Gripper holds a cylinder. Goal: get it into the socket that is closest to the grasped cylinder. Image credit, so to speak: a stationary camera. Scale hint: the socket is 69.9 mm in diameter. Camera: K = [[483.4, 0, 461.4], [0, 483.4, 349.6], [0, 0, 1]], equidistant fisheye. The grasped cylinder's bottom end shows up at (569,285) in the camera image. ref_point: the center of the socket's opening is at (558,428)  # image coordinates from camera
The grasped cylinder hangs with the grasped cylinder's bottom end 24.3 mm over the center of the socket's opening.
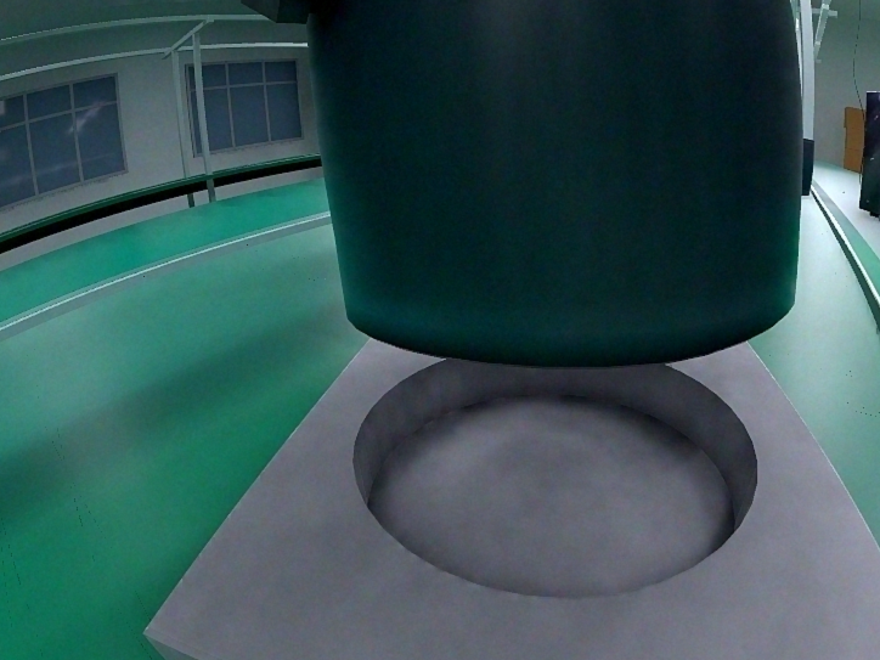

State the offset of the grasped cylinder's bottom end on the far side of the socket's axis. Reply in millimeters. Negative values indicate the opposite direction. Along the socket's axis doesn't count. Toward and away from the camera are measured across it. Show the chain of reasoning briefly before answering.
Bottom at (569,285), socket at (558,428)
Gap along the axis ≈ 24.3 mm
Pushed straight in, it lands at (563,415)
Its miss has a component of 13.3 px farther from the camera
Scale that way ≈ 3.18 px/mm
Offset = 13.3 / 3.18 = 4.2 mm
=> 4.2
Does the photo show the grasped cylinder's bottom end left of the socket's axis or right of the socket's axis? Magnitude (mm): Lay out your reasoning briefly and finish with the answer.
Bottom at (569,285), socket at (558,428)
Gap along the axis ≈ 24.3 mm
Pushed straight in, it lands at (563,415)
Its miss has a component of 4.2 px right
Scale that way ≈ 5.65 px/mm
Offset = 4.2 / 5.65 = 0.7 mm
=> 0.7 mm right
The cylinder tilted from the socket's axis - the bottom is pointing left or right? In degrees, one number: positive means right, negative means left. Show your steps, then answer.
Bottom at (569,285)
30 mm back along its center line: (557,93)
If it were straight, that would be at (569,90)
The difference has a component of 12.5 px left
At about 6.79 px/mm, that's 12.5 / 6.79 = 1.8 mm
Its tail end leans asin(1.8 / 30) = 3° that way, so its bottom points right
=> 3
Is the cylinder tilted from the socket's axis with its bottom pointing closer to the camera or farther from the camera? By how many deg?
5 degrees closer
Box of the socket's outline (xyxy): [353, 343, 757, 595]
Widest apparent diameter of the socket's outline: 404 px
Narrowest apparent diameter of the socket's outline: 253 px
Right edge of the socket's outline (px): (750,436)
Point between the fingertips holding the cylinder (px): (502,35)
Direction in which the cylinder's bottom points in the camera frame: [0.09, 0.94, 0.34]
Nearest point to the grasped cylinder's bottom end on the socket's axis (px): (564,293)
